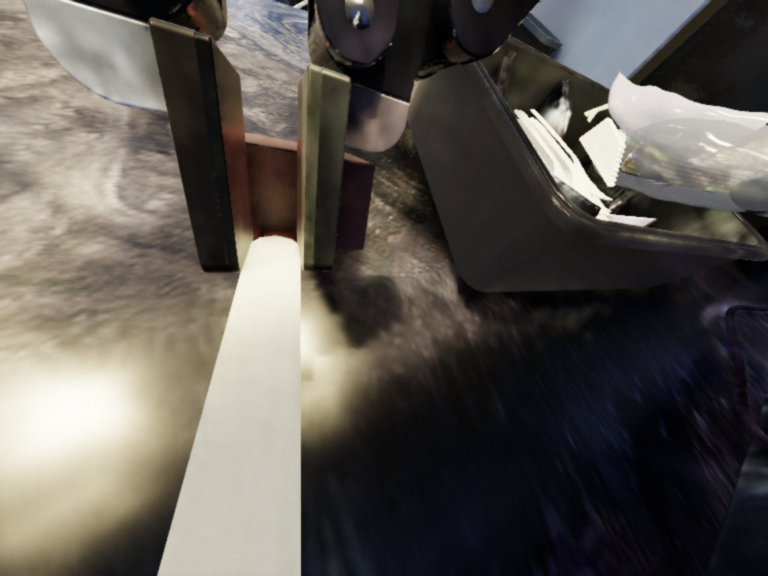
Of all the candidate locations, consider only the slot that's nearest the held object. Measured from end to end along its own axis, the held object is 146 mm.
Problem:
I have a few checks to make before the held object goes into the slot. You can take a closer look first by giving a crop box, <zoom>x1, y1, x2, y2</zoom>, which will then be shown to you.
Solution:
<zoom>190, 200, 320, 330</zoom>
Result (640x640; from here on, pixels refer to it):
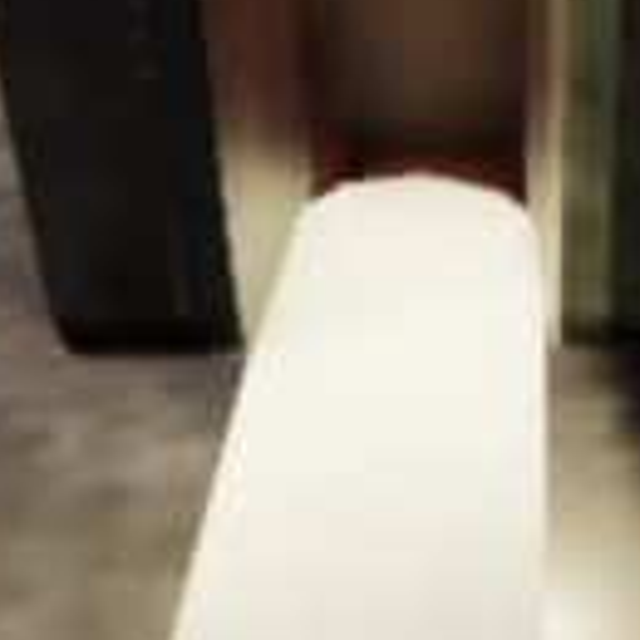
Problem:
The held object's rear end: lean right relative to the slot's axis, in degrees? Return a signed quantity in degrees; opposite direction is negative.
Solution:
0
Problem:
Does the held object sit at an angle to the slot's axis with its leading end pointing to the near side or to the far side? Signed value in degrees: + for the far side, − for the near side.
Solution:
1
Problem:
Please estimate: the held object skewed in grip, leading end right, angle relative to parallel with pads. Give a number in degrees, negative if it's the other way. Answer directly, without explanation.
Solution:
-2
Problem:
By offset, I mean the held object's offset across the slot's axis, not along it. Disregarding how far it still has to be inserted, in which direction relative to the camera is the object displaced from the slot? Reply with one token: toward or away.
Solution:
toward
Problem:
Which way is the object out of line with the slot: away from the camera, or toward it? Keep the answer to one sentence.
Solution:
It is out of line toward the camera.
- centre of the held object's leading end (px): (420, 186)
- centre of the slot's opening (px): (457, 170)
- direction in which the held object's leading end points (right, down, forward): [-0.34, -0.53, 0.78]
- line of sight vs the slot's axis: 21°
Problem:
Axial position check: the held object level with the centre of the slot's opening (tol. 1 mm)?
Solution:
no
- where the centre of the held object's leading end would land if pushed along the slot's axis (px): (421, 157)
